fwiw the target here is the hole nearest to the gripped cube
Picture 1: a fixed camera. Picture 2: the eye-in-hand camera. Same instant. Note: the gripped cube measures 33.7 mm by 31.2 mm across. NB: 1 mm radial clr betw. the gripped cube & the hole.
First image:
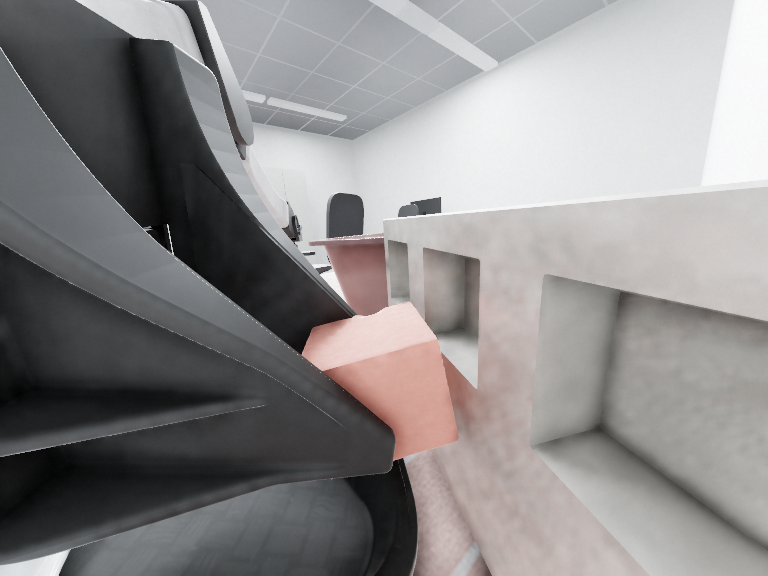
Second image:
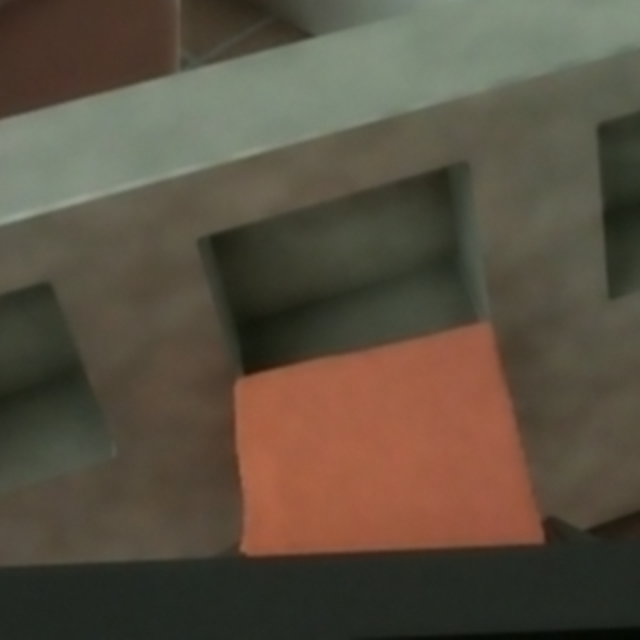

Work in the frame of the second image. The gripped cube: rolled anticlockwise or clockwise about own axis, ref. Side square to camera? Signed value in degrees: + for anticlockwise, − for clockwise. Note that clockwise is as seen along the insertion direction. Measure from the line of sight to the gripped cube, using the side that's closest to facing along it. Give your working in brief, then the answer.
Across its leading end, its midline runs from [256, 434] to [498, 378]
Square to the camera, that would run from [255, 430] to [498, 382]
So it's rolled about 3° anticlockwise
So: 3
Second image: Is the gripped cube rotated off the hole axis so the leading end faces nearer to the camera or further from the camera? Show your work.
If it were straight, the gripped cube would be seen about 52° from end-on
It's seen about 62° from end-on
Its tail end leans 62 - 52 = 10° further from the camera, so its leading end points nearer to the camera
So: Nearer
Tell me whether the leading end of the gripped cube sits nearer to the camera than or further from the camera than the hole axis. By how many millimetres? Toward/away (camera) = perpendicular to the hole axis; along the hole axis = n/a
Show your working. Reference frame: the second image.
The second image: leading end at [378, 406], hole at [354, 291]
The first image: leading end at [432, 360], hole at [445, 306]
Let g be the gap along the axis, d the offset away from the second image's camera, and s the offset to the right in the second image
s ≈ -1.0 mm
In the second image it looks 15.0 mm out along the axis: 0.73 g + 0.68 d = 15.0
In the first image it looks 16.0 mm across the axis (down is positive): 0.95 d + 0.32 s = 16.0
Solving: g = 4.5 mm, d = 17.2 mm
So: 17.2 mm further
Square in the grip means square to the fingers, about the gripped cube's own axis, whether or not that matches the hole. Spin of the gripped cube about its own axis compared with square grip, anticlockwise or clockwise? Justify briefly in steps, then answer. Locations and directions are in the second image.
Across its leading end, its midline runs from [256, 434] to [498, 378]
Square in the fingers, that would run from [255, 428] to [498, 384]
So it's rolled about 5° anticlockwise
So: Anticlockwise
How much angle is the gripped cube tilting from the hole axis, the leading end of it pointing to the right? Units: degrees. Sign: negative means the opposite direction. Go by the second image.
6
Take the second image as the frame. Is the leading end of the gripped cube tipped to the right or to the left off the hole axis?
Right
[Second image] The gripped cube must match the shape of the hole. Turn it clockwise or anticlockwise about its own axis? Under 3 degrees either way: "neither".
neither
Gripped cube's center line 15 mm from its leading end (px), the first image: [386, 373]
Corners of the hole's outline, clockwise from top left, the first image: [422, 246], [480, 259], [477, 390], [425, 334]
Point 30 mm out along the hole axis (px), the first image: [345, 321]
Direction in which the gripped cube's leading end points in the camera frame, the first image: [0.97, -0.26, 0.05]
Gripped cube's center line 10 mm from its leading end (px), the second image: [390, 481]
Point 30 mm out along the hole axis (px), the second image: [412, 497]
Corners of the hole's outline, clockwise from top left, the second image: [194, 238], [468, 159], [493, 337], [247, 415]
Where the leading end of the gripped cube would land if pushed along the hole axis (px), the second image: [371, 379]
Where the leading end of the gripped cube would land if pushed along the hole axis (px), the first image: [445, 358]
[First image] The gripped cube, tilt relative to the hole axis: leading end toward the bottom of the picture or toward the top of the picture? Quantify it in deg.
6 degrees up
